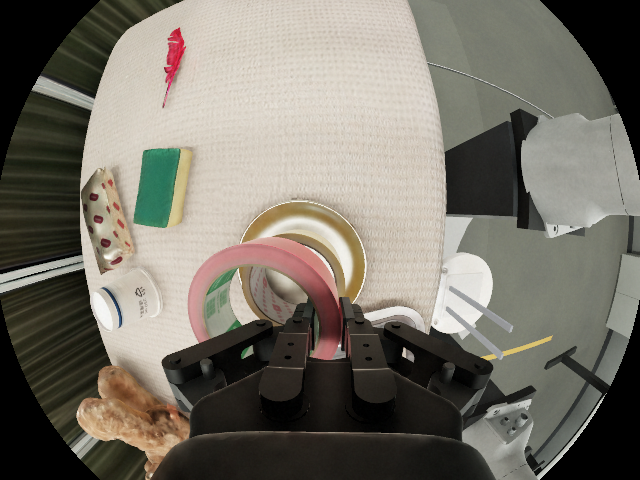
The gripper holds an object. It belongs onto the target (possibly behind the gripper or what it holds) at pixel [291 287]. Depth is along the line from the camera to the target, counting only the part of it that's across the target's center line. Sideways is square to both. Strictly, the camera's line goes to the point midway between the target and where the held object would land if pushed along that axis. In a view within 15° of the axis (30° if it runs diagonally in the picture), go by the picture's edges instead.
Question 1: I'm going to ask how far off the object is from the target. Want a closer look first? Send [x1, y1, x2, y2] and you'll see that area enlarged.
[150, 160, 380, 390]
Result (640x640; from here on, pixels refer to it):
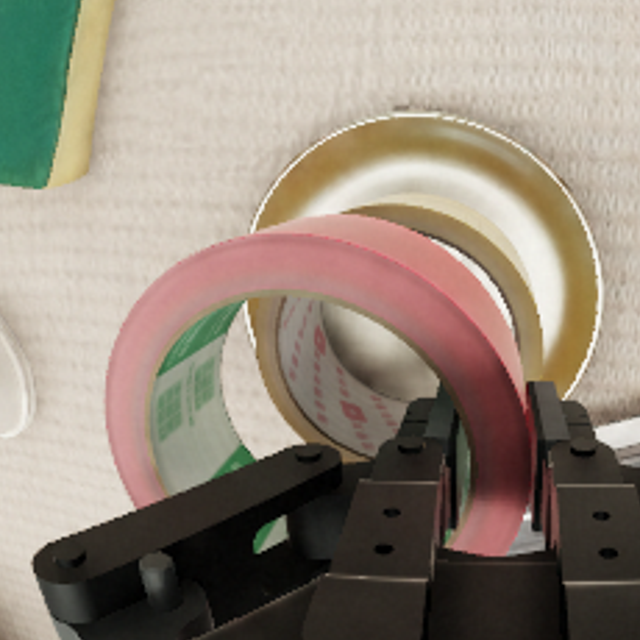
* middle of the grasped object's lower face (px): (343, 392)
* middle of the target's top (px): (393, 353)
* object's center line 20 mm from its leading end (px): (325, 420)
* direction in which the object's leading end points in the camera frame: [0.03, -0.10, 0.99]
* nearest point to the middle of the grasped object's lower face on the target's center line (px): (382, 375)
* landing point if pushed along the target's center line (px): (357, 369)
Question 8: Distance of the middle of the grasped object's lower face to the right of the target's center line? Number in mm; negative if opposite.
-7
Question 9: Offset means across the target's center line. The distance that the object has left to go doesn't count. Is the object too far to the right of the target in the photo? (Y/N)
N
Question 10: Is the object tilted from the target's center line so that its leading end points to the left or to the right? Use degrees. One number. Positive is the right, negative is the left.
0
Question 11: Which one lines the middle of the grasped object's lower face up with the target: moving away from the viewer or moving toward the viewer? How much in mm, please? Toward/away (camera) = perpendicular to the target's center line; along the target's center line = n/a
11 mm toward
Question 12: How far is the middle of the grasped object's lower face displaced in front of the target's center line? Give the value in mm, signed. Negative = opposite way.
-11
